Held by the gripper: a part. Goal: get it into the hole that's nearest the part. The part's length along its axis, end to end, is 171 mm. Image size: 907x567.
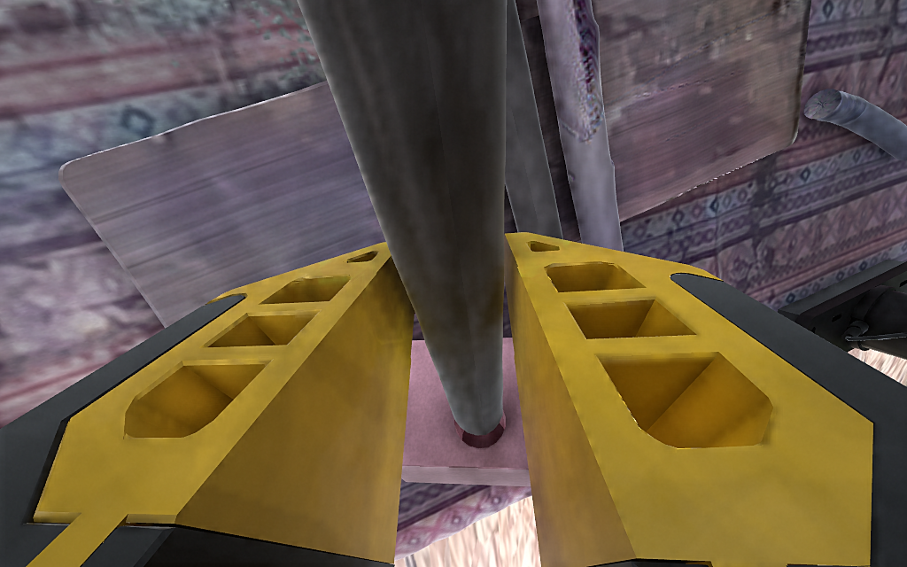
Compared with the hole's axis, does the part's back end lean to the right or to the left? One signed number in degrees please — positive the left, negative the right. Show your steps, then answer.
Leading end at [477, 408]
50 mm back along its center line: [468, 357]
If it were straight, that would be at [463, 350]
The difference has a component of 3.0 px to the right
At about 3.11 px/mm, that's 3.0 / 3.11 = 1.0 mm
Its back end leans asin(1.0 / 50) = 1° that way, so its leading end points to the left
=> -1
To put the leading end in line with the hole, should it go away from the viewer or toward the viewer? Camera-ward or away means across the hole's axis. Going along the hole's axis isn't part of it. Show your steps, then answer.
Leading end at [477, 408], hole at [479, 420]
Gap along the axis ≈ 9.3 mm
Pushed straight in, it lands at [479, 416]
Its miss has a component of 3.9 px away from the viewer
Scale that way ≈ 2.23 px/mm
Offset = 3.9 / 2.23 = 1.7 mm
=> Toward
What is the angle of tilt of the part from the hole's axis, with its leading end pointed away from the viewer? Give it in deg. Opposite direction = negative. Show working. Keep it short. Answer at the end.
Leading end at [477, 408]
50 mm back along its center line: [468, 357]
If it were straight, that would be at [463, 350]
The difference has a component of 8.1 px toward the viewer
At about 2.75 px/mm, that's 8.1 / 2.75 = 2.9 mm
Its back end leans asin(2.9 / 50) = 3° that way, so its leading end points away from the viewer
=> 3
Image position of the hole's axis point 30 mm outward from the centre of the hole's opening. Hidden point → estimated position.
[473, 393]
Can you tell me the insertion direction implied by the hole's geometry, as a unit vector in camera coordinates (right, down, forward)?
[0.15, 0.67, 0.73]
